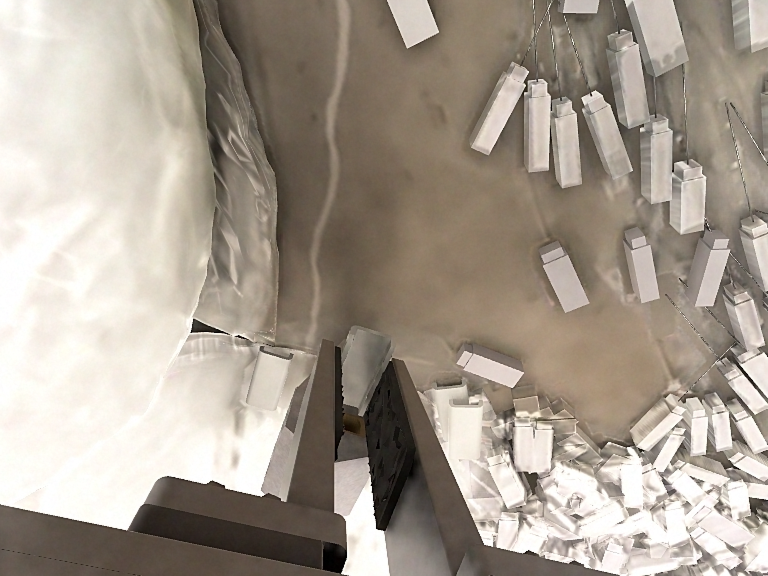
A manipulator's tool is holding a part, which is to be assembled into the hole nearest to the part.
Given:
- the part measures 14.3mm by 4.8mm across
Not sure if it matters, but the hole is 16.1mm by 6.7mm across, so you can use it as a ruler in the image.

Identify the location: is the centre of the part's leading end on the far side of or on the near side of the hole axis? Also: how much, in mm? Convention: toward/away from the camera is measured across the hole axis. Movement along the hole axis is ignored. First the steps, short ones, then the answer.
Leading end at (342, 405), hole at (337, 419)
Gap along the axis ≈ 2.8 mm
Pushed straight in, it lands at (340, 411)
Its miss has a component of 8.8 px to the far side
Scale that way ≈ 2.22 px/mm
Offset = 8.8 / 2.22 = 4.0 mm
Answer: far side, 4.0 mm
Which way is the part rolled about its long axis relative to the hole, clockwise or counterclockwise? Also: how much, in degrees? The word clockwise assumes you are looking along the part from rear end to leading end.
counterclockwise, 3°
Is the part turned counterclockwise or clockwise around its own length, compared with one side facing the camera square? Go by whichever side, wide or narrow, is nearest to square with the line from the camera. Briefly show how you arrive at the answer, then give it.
Across its leading end, its midline runs from (321, 399) to (363, 411)
Square to the camera, that would run from (322, 396) to (362, 414)
So it's rolled about 12° counterclockwise
Answer: counterclockwise
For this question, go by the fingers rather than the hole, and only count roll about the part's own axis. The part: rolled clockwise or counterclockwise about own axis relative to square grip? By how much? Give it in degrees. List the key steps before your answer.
Across its leading end, its midline runs from (321, 399) to (363, 411)
Square in the fingers, that would run from (321, 399) to (363, 410)
So it's rolled about 0°
Answer: 0°
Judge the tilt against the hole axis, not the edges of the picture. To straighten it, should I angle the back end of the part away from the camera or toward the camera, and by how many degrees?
Away from the camera, 2 degrees
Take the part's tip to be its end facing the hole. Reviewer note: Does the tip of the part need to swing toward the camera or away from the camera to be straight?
The tip needs to swing 2° toward the camera.
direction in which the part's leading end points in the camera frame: [-0.33, 0.78, 0.53]
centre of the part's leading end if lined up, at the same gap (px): (339, 413)
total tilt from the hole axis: 2°
